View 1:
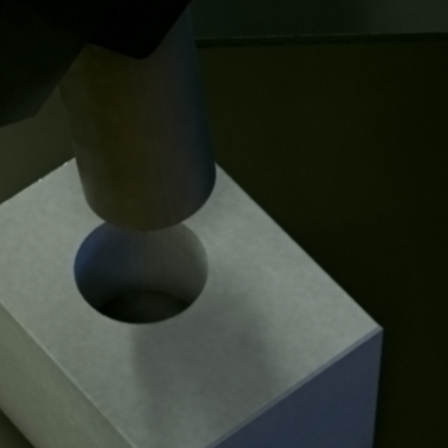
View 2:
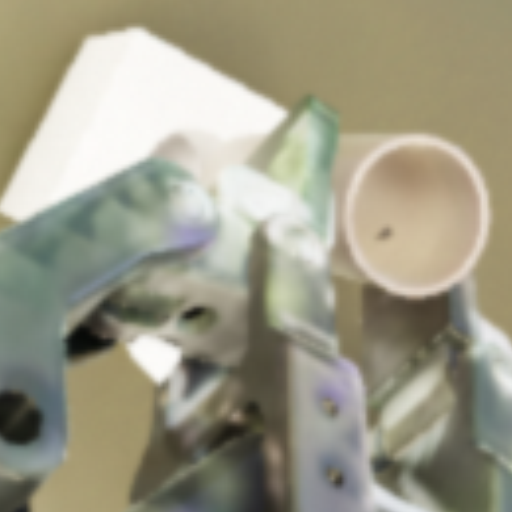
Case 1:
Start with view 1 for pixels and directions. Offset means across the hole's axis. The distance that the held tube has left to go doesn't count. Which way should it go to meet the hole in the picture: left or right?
Left
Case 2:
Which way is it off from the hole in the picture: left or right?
Right
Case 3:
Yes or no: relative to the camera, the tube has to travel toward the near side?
No
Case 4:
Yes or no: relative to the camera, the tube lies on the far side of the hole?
No
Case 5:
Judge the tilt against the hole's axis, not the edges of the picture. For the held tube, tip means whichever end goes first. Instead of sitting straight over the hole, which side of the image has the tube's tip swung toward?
Right
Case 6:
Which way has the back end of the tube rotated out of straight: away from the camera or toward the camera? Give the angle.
Away from the camera, 4°
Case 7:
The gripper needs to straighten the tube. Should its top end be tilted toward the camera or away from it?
toward
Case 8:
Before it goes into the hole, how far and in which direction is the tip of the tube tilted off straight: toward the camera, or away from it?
4° toward the camera
